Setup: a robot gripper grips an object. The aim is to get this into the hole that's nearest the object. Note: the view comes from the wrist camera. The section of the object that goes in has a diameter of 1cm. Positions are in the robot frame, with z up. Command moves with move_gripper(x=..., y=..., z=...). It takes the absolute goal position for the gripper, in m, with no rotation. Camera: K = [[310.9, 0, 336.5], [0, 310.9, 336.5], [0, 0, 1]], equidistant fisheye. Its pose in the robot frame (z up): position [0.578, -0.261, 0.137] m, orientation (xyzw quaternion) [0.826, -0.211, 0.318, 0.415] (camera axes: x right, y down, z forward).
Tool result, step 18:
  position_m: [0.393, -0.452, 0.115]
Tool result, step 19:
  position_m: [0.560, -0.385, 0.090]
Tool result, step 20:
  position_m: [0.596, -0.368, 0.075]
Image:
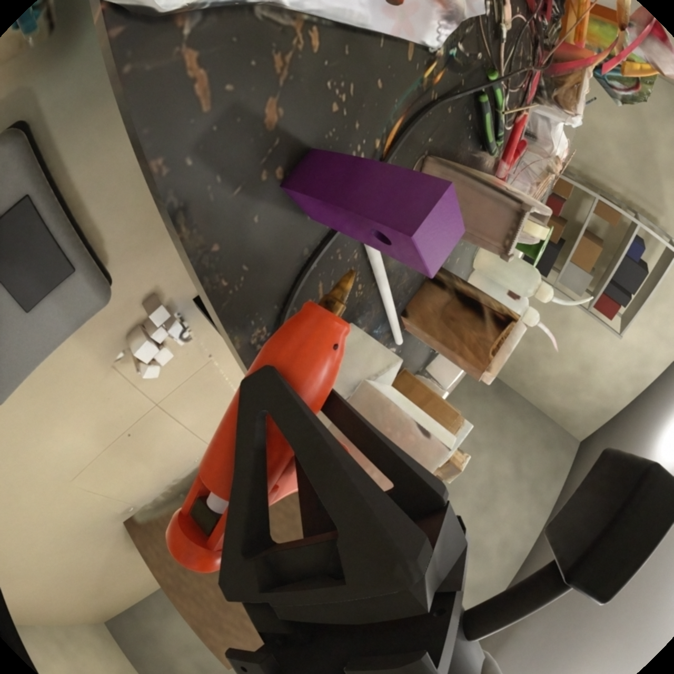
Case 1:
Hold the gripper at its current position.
move_gripper(x=0.596, y=-0.368, z=0.075)
